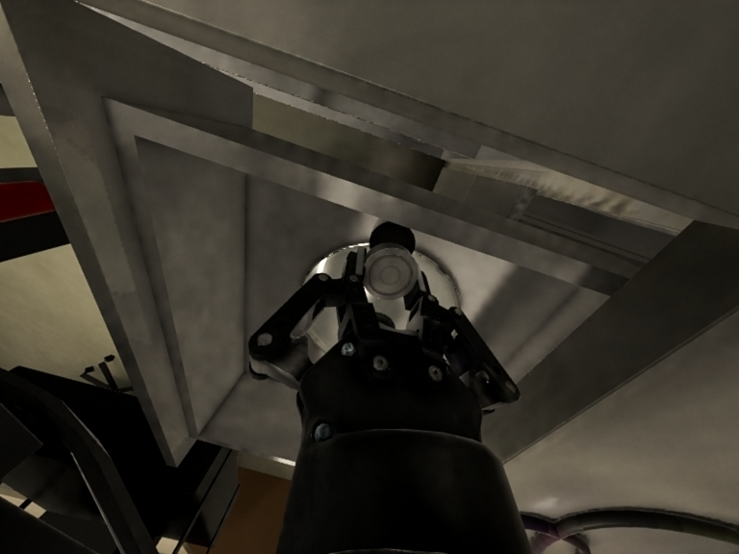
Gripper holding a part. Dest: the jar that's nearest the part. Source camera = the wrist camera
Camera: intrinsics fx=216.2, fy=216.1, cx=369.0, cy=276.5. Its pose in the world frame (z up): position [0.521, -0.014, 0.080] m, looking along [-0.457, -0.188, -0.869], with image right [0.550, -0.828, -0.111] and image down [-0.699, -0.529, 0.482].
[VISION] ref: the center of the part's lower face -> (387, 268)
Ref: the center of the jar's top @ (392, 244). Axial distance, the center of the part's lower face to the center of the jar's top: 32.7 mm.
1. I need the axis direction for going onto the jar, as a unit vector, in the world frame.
[0.00, 0.00, -1.00]
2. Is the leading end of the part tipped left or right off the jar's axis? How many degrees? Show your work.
Leading end at (387, 268)
10 mm back along its center line: (389, 274)
If it were straight, that would be at (387, 274)
The difference has a component of 2.3 px right
At about 1.39 px/mm, that's 2.3 / 1.39 = 1.7 mm
Its back end leans asin(1.7 / 10) = 10° that way, so its leading end points left
Answer: Left, 10°
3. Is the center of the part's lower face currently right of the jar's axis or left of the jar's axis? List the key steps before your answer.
Leading end at (387, 268), jar at (392, 244)
Gap along the axis ≈ 32.7 mm
Pushed straight on, it lands at (389, 252)
Its miss has a component of 2.4 px left
Scale that way ≈ 1.13 px/mm
Offset = 2.4 / 1.13 = 2.1 mm
Answer: Left
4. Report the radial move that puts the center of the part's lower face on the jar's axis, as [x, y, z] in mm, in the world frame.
[7.6, 2.4, 0.0]
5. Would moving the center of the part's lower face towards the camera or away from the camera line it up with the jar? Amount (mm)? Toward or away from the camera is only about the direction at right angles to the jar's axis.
Towards, 7.7 mm
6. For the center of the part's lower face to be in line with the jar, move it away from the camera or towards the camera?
Towards
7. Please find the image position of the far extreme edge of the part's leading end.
(386, 291)
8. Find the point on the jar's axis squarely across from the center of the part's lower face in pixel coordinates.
(391, 259)
